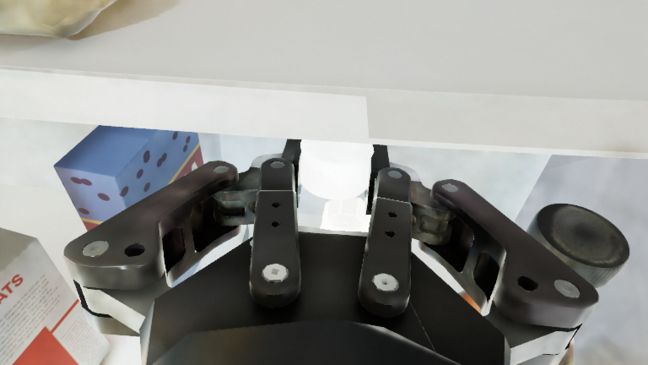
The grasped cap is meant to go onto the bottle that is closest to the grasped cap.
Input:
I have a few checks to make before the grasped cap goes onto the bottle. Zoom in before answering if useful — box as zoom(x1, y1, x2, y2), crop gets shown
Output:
zoom(260, 110, 420, 270)
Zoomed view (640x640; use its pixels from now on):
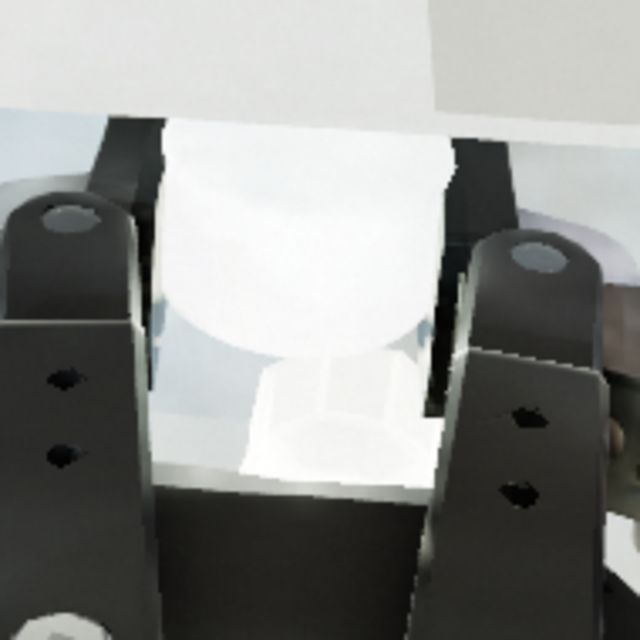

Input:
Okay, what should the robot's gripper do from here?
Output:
Tilt the grasped cap's upper end 6 deg toward the viewer, pivoting on its leading end. Move the grasped cap 0.0084 m to the right and 0.0031 m away from the viewer. Then guide it straight on.

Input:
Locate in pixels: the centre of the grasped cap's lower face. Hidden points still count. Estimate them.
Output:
(296, 271)

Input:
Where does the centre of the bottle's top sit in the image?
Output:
(353, 411)

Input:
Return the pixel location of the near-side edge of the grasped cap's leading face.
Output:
(282, 357)

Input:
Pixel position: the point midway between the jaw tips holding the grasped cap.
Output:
(305, 150)

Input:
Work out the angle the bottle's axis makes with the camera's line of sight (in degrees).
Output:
44 deg

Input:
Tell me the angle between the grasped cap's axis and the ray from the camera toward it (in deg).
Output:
55 deg

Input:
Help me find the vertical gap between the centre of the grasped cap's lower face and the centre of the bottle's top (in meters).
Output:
0.0237 m

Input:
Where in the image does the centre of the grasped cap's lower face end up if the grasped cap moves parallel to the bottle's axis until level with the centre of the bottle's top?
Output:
(280, 421)

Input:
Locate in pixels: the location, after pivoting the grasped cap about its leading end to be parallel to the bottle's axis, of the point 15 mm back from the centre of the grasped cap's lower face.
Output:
(307, 160)
